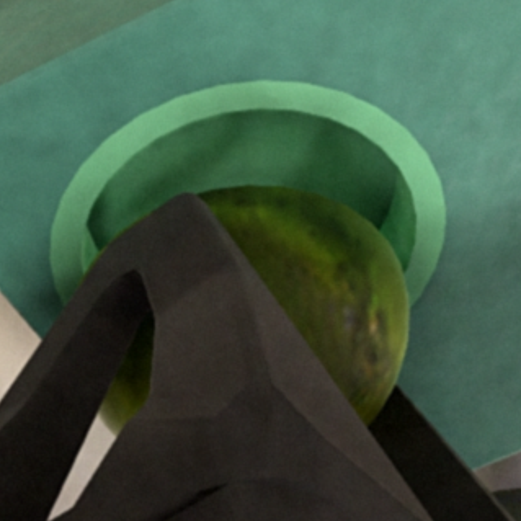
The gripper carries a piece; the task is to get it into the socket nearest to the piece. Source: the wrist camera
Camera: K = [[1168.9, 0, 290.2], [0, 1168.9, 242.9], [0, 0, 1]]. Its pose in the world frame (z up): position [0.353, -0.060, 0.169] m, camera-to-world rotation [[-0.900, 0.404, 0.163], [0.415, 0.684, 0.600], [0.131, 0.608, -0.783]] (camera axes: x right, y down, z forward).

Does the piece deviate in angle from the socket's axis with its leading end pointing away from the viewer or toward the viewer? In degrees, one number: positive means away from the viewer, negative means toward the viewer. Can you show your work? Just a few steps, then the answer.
Leading end at [240, 319]
10 mm back along its center line: [247, 368]
If it were straight, that would be at [247, 369]
The difference has a component of 1.0 px toward the viewer
At about 5.51 px/mm, that's 1.0 / 5.51 = 0.2 mm
Its tail end leans asin(0.2 / 10) = 1° that way, so its leading end points away from the viewer
Answer: 1
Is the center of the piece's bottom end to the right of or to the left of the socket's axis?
Left
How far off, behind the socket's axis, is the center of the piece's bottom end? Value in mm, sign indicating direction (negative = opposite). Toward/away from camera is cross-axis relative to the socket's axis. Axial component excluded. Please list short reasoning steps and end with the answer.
Leading end at [240, 319], socket at [251, 249]
Gap along the axis ≈ 7.4 mm
Pushed straight in, it lands at [235, 285]
Its miss has a component of 32.5 px away from the viewer
Scale that way ≈ 5.49 px/mm
Offset = 32.5 / 5.49 = 5.9 mm
Answer: 5.9
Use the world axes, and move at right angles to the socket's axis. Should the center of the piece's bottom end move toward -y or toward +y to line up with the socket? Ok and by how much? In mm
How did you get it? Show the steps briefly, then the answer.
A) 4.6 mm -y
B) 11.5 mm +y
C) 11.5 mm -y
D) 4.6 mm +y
Move to the right ≈ 3.0 mm, along [-0.94, 0.33, 0.00]
Move away from the viewer ≈ -5.9 mm, along [0.33, 0.94, 0.00]
y: 3.0 × 0.33 + -5.9 × 0.94 = -4.6 mm
Answer: A
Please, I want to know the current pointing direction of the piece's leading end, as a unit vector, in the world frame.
[0.01, 0.02, -1.00]
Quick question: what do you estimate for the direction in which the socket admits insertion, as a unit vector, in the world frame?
[0.00, 0.00, -1.00]
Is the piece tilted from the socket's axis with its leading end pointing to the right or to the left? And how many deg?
0 degrees
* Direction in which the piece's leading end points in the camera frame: [-0.13, -0.59, 0.79]
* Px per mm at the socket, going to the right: 7.2
